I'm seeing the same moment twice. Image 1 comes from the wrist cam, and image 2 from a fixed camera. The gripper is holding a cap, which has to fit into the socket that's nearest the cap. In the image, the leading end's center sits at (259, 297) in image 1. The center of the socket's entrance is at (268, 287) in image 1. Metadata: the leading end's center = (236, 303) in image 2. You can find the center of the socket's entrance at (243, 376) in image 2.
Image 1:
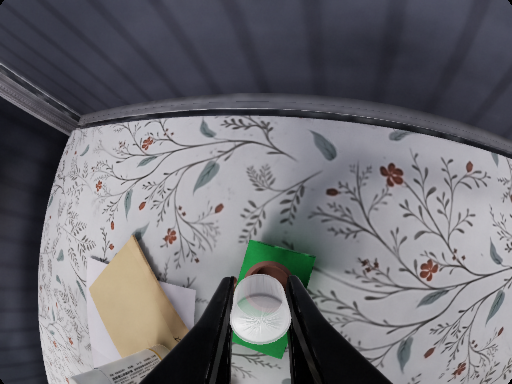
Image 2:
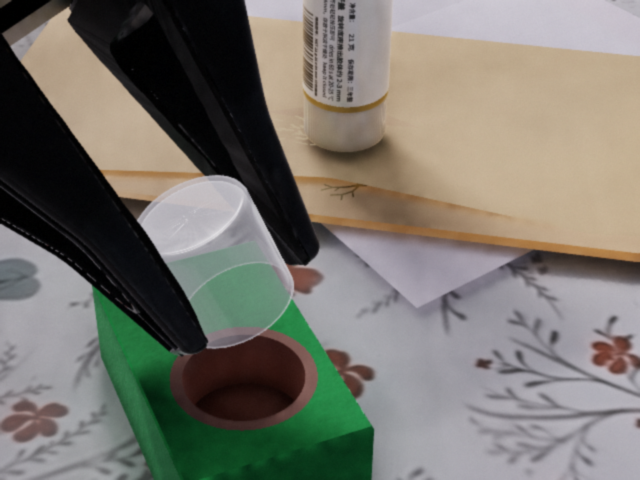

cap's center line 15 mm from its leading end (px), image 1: (260, 310)
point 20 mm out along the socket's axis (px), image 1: (259, 293)
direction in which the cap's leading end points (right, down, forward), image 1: [0.00, 0.05, 1.00]
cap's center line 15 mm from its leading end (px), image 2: (208, 251)
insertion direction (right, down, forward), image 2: [-0.01, 0.79, 0.62]
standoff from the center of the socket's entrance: 19.3 mm
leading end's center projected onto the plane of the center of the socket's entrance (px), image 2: (238, 370)
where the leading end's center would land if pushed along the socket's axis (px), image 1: (267, 290)
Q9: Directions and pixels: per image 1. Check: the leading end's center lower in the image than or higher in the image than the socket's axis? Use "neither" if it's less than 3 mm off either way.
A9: neither
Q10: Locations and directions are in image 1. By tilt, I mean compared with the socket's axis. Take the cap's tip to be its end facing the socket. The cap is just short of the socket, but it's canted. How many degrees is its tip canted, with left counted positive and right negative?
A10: +16°
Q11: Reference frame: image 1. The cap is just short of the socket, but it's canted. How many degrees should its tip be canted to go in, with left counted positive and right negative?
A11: -16°
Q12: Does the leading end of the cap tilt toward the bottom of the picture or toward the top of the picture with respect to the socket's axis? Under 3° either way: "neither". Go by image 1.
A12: up
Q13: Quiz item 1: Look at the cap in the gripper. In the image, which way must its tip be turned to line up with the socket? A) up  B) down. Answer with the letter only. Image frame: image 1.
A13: B
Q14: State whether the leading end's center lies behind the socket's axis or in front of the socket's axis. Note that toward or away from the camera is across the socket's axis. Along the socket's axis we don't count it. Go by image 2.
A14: behind
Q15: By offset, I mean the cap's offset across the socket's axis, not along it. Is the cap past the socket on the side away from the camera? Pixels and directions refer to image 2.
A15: Yes
